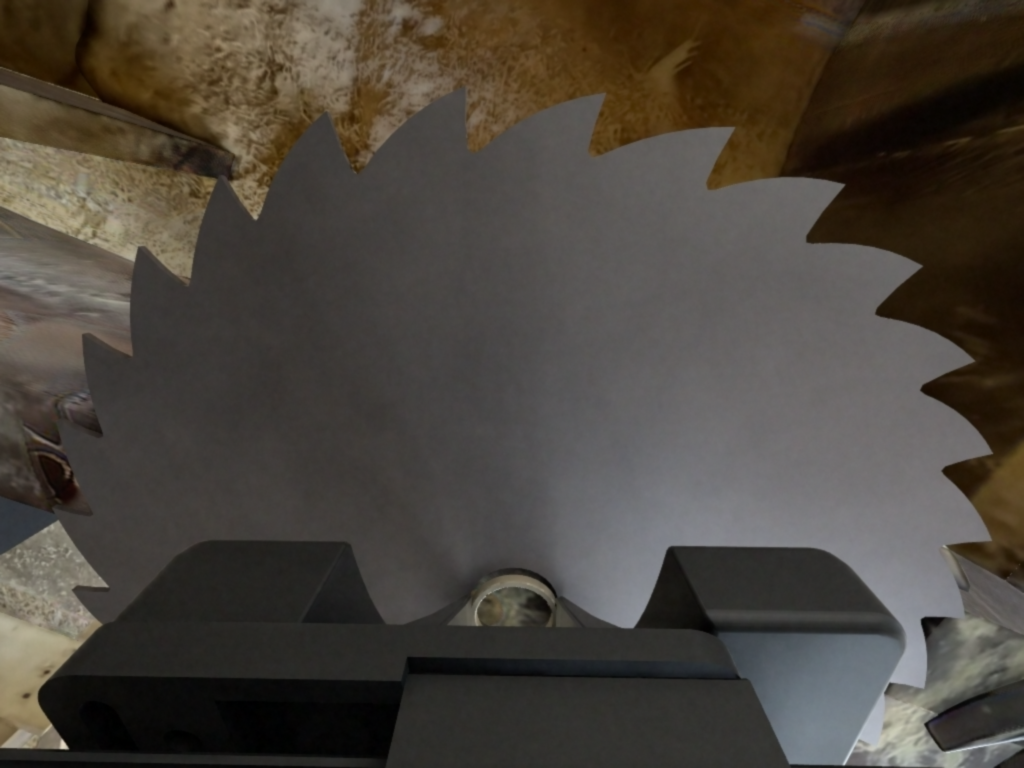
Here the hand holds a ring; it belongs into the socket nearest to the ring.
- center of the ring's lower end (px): [514, 610]
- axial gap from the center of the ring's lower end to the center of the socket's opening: 1 mm
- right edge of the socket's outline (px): [558, 604]
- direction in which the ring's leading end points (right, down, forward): [0.02, -0.31, 0.95]
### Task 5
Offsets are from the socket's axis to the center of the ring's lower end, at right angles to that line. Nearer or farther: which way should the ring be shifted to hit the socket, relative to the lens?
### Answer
Nearer
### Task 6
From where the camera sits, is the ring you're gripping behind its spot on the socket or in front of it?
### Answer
Behind
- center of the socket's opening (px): [513, 604]
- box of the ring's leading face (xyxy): [470, 574, 558, 644]
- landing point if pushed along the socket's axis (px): [514, 608]
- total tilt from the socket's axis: 0 degrees
